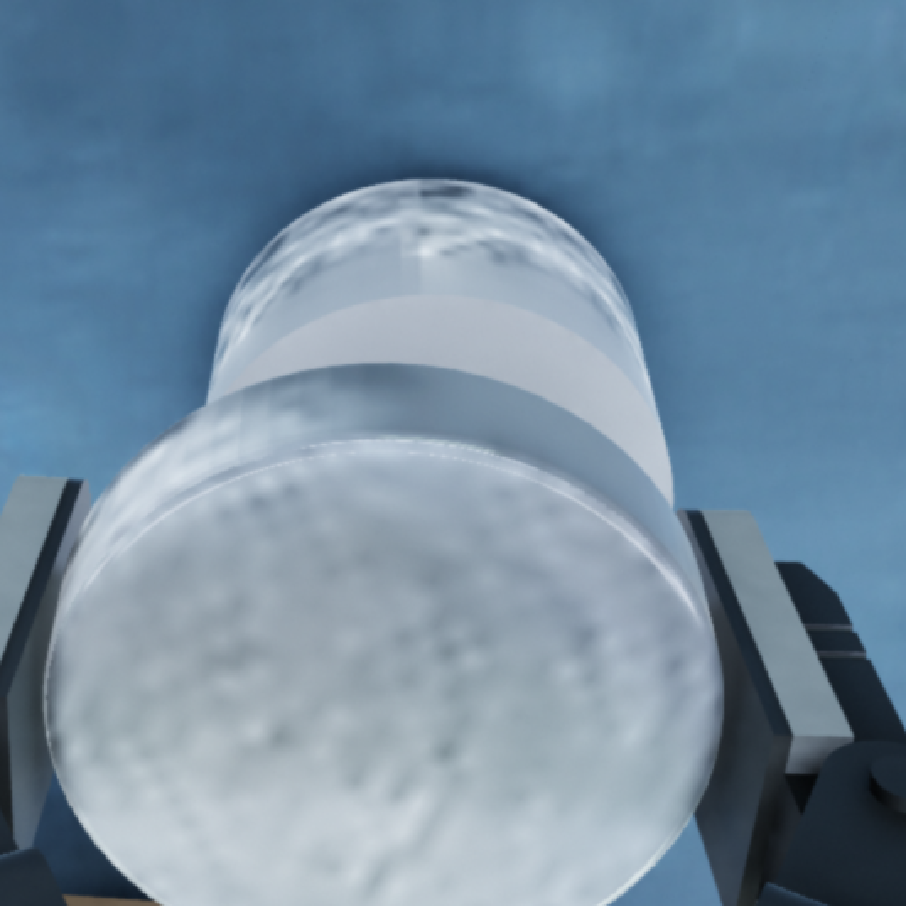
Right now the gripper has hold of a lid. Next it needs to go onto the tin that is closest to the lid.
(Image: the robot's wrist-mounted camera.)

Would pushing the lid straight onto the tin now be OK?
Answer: Not yet. Move the lid 5 mm right and 13 mm farther from the camera. Then push it straight on.
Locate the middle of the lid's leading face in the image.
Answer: x=379, y=647
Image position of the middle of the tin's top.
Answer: x=429, y=509
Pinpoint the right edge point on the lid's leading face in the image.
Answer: x=705, y=644
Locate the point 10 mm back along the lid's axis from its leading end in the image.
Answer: x=380, y=715
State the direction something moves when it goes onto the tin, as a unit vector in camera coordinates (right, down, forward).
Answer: [0.05, -0.48, 0.88]
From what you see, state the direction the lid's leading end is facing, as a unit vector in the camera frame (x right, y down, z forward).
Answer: [0.03, -0.46, 0.89]
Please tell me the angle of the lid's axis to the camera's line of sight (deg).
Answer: 37 deg
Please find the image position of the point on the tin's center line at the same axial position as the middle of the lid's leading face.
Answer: x=435, y=752
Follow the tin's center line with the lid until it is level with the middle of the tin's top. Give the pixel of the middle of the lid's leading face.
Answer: x=384, y=417
